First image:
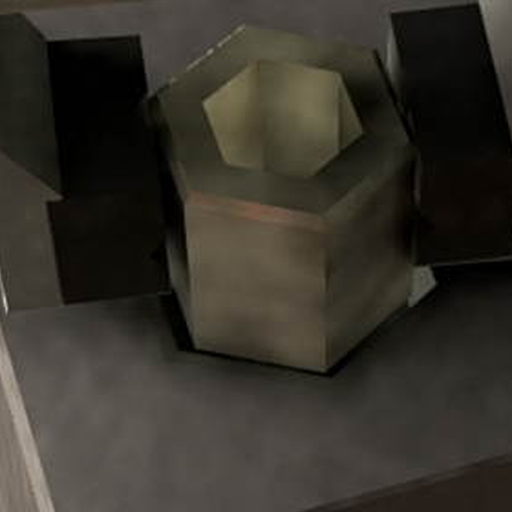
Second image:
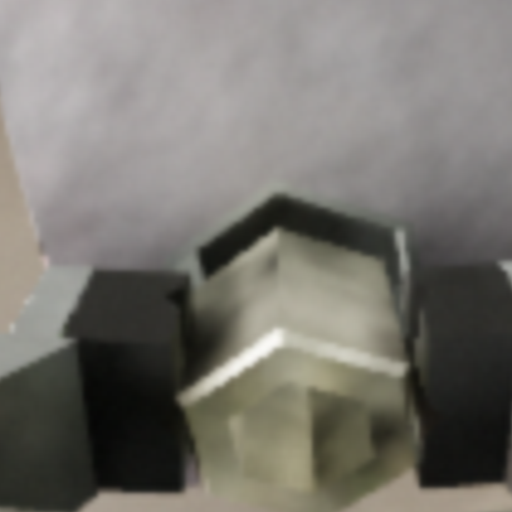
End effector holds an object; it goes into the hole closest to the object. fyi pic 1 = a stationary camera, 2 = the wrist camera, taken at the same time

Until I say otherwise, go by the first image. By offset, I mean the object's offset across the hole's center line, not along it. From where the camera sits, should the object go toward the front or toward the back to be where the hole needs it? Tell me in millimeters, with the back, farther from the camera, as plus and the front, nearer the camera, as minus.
+2.0 mm
